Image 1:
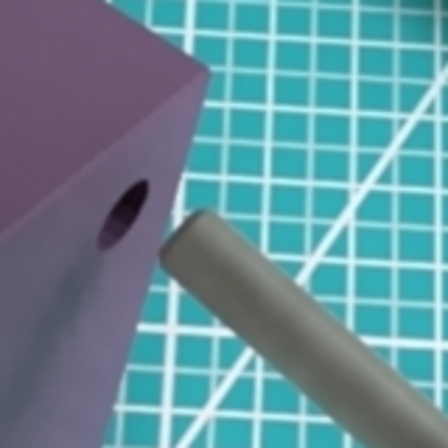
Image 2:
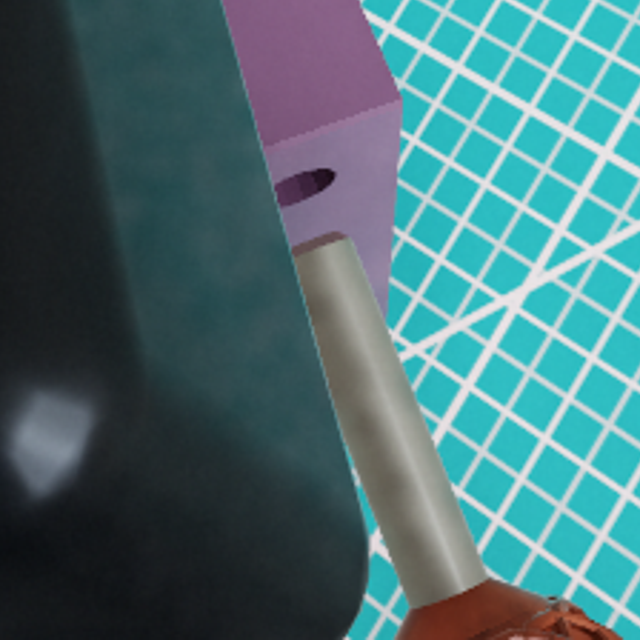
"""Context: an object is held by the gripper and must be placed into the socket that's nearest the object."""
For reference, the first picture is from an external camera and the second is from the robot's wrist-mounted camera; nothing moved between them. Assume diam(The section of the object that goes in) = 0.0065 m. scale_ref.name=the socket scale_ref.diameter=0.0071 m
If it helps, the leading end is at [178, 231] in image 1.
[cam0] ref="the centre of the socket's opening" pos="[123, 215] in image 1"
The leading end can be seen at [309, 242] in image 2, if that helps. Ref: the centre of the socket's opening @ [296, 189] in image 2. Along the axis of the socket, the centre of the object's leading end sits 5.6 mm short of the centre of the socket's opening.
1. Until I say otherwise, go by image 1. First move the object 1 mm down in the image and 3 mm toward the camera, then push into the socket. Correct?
No. That move goes the wrong way. Tilt the object's rear end 8° up in the image and 10° toward the camera, pivoting on its leading end. Move the object 1 mm down in the image and 3 mm away from the camera. Then guide it straight in.
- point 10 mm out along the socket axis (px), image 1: [218, 279]
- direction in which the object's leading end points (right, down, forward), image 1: [-0.75, -0.66, 0.05]
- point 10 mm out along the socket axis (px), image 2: [340, 298]
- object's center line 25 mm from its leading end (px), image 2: [431, 547]
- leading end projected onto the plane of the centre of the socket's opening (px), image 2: [284, 180]
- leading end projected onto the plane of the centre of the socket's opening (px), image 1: [123, 195]
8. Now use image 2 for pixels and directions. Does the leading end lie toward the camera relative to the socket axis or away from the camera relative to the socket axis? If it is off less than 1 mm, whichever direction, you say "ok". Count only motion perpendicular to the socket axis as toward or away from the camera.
toward
